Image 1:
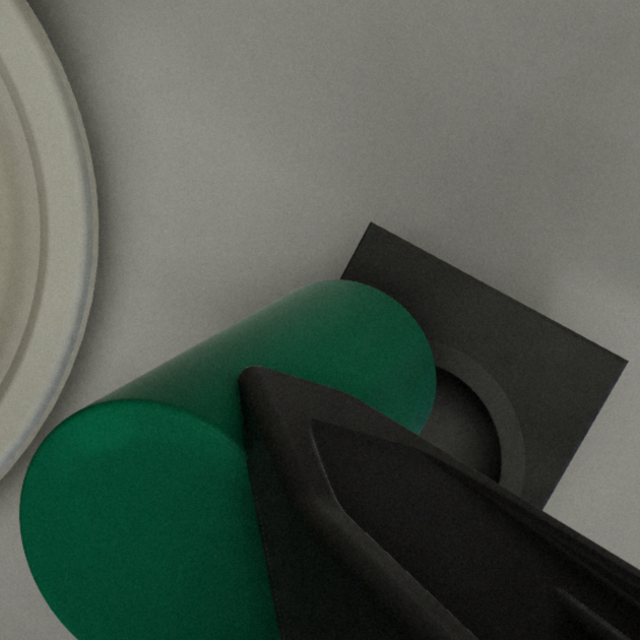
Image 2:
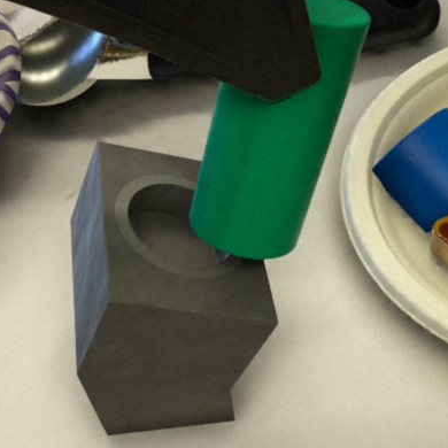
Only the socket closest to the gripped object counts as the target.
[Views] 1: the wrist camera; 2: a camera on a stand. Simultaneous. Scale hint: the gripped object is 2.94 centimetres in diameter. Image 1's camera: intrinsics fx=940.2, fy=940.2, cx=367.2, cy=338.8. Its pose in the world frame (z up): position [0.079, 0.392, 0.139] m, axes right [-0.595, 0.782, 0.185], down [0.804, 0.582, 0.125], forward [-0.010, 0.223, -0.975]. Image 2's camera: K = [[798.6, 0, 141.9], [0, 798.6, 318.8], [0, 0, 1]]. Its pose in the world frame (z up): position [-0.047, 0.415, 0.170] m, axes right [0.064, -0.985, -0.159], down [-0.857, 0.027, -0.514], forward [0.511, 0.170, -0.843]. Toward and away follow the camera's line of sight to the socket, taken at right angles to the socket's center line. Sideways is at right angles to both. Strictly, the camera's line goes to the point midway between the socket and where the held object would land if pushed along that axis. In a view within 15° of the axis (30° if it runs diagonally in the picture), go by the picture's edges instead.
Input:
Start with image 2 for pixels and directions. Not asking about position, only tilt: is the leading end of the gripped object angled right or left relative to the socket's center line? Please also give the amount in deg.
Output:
right, 12°
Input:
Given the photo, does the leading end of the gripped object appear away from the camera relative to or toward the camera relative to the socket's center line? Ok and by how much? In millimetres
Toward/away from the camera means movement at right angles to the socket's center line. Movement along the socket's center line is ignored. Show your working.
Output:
Image 2: leading end at x=243, y=229, socket at x=182, y=223
Image 1: leading end at x=342, y=373, socket at x=403, y=457
Let g be the gap along the axis, d the offset away from image 2's camera, and s the offset to the right in image 2
s ≈ 15.2 mm
In image 2 it looks 5.9 mm out along the axis: 0.76 g + 0.65 d - 0.03 s = 5.9
In image 1 it looks 3.6 mm out along the axis: 0.25 g + 0.95 d + 0.16 s = 3.6
Solving: g = 9.4 mm, d = -1.3 mm
Answer: toward, 1.3 mm
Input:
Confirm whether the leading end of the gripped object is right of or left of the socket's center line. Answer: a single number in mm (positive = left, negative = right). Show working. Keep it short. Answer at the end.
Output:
Leading end at x=243, y=229, socket at x=182, y=223
Gap along the axis ≈ 9.6 mm
Pushed straight in, it lands at x=229, y=252
Its miss has a component of 55.4 px right
Scale that way ≈ 3.63 px/mm
Offset = 55.4 / 3.63 = 15.3 mm
Answer: -15.3
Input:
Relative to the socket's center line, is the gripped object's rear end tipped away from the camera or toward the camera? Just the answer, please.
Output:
away
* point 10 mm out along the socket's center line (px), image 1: x=387, y=464
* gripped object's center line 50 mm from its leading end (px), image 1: x=194, y=510
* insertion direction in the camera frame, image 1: [0.27, 0.02, 0.96]
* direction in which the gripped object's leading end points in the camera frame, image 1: [0.28, -0.25, 0.93]
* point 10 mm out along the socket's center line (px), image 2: x=194, y=198
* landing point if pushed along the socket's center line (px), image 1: x=360, y=373
